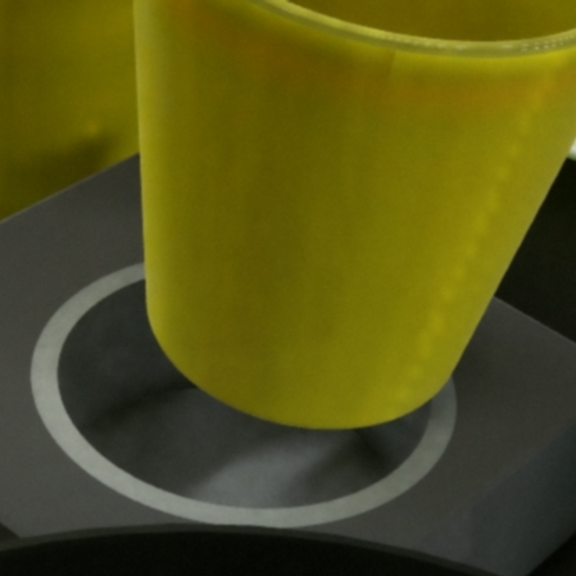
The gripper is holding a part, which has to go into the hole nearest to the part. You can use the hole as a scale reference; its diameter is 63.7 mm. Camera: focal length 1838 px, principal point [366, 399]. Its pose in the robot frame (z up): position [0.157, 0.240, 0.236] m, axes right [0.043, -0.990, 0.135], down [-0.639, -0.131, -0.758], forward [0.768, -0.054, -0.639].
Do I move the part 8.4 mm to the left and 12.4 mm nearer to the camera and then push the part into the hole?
No. Tilt the part's rear end 3° to the left and 3° further from the camera, pivoting on its leading end. Then make that move, and slide it straight in.
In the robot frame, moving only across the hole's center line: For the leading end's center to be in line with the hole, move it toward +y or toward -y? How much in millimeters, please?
8.4 mm +y
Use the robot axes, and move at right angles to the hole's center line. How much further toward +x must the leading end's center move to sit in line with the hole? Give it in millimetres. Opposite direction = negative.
-12.4
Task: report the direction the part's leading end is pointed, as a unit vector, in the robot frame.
[0.05, 0.06, -1.00]
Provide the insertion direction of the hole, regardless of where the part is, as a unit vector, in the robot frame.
[0.00, 0.00, -1.00]
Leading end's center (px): [303, 323]
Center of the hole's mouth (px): [246, 378]
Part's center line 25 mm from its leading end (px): [328, 210]
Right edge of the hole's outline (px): [431, 403]
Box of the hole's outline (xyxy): [57, 266, 430, 508]
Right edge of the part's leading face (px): [456, 350]
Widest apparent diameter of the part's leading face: 314 px
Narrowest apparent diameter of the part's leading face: 203 px
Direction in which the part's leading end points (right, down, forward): [-0.19, 0.72, 0.67]
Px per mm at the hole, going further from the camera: 3.7
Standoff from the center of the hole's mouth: 3.9 mm
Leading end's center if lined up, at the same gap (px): [248, 361]
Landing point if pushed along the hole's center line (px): [300, 340]
